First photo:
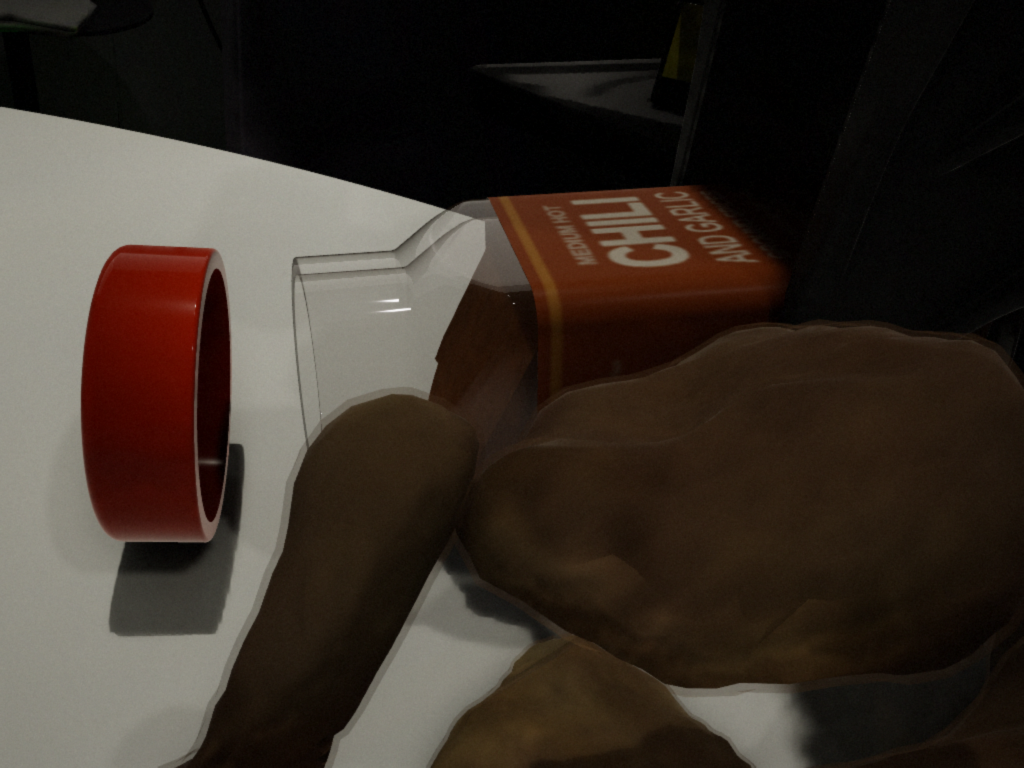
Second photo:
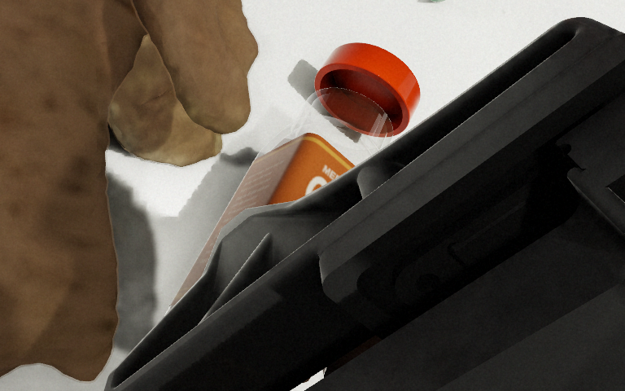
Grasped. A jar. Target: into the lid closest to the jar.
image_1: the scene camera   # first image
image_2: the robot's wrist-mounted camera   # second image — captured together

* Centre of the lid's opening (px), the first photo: (214, 394)
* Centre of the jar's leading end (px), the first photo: (307, 382)
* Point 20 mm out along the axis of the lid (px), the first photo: (347, 398)
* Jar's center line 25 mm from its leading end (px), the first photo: (470, 367)
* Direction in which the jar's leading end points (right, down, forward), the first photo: [-0.98, 0.10, -0.16]
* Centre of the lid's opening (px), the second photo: (360, 102)
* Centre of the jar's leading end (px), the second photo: (348, 122)
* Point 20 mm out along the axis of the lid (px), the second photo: (339, 138)
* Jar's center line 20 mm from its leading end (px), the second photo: (330, 159)
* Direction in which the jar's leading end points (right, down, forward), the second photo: [0.38, -0.79, 0.49]
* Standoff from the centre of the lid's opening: 13.9 mm
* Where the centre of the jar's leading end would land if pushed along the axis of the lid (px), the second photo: (362, 97)
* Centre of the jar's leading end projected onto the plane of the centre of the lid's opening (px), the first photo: (212, 380)
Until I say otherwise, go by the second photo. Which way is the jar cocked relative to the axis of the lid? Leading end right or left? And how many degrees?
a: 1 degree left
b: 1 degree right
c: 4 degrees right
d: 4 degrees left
d
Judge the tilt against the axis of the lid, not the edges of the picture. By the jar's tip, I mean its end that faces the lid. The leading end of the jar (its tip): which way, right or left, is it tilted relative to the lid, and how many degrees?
Left, 4°
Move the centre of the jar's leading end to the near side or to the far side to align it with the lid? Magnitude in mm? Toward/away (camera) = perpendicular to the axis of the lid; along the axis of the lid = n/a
Far side, 4.1 mm
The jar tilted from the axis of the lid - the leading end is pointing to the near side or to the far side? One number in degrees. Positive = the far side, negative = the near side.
7
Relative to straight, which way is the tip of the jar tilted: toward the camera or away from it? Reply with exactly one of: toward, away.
away
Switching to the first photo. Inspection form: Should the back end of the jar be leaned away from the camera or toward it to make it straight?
The back end should be leaned 3° away from the camera.
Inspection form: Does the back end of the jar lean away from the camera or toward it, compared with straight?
The back end leans 3° toward the camera.
